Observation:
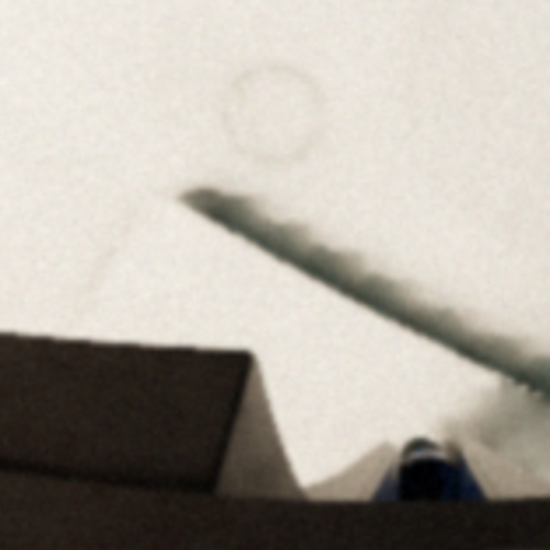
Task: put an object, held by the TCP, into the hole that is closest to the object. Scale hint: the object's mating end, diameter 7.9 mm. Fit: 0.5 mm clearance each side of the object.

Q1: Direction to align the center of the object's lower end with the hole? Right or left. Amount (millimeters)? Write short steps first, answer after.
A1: Leading end at x=424, y=465, hole at x=421, y=458
Gap along the axis ≈ 0.1 mm
Pushed straight in, it lands at x=424, y=465
Its miss has a component of 2.5 px right
Scale that way ≈ 5.04 px/mm
Offset = 2.5 / 5.04 = 0.5 mm
=> Left, 0.5 mm

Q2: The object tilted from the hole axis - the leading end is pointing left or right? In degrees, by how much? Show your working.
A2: Leading end at x=424, y=465
20 mm back along its center line: x=428, y=482
If it were straight, that would be at x=428, y=484
The difference has a component of 0.7 px left
At about 5.65 px/mm, that's 0.7 / 5.65 = 0.1 mm
Its tail end leans asin(0.1 / 20) = 0° that way
=> 0°

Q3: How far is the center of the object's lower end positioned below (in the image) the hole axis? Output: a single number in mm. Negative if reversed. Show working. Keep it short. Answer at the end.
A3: Leading end at x=424, y=465, hole at x=421, y=458
Gap along the axis ≈ 0.1 mm
Pushed straight in, it lands at x=424, y=465
Its miss has a component of 6.9 px toward the bottom of the picture
Scale that way ≈ 4.75 px/mm
Offset = 6.9 / 4.75 = 1.5 mm
=> 1.5

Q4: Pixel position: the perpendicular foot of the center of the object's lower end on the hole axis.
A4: x=421, y=458
